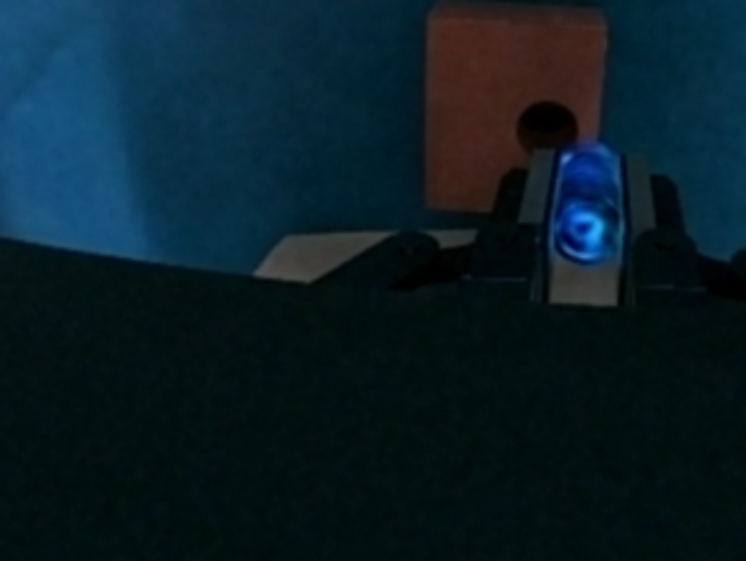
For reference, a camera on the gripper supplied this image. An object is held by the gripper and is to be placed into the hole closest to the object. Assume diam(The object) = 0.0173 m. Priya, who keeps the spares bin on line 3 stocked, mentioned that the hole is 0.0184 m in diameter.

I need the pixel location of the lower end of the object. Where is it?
[589, 172]
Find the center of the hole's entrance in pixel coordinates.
[547, 131]
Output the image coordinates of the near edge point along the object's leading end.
[587, 141]
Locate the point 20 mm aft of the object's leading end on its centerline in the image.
[588, 200]
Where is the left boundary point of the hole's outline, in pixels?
[515, 133]
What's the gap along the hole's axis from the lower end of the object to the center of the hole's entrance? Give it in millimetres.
25.2 mm
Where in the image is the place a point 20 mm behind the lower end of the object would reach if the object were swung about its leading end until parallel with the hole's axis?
[593, 205]
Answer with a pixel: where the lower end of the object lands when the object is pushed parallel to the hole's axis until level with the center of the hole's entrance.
[584, 138]
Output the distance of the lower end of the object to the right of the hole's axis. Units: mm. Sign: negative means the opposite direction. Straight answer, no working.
10.8
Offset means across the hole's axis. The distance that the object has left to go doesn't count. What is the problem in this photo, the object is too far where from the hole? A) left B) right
B
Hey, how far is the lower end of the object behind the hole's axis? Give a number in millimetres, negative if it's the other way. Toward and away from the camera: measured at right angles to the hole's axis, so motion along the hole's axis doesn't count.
3.2
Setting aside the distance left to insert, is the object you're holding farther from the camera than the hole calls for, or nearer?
Farther
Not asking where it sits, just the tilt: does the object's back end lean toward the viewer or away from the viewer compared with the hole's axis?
Toward
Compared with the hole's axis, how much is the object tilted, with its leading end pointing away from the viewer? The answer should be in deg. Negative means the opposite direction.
4
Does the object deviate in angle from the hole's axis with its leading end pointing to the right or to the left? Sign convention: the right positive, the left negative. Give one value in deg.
4
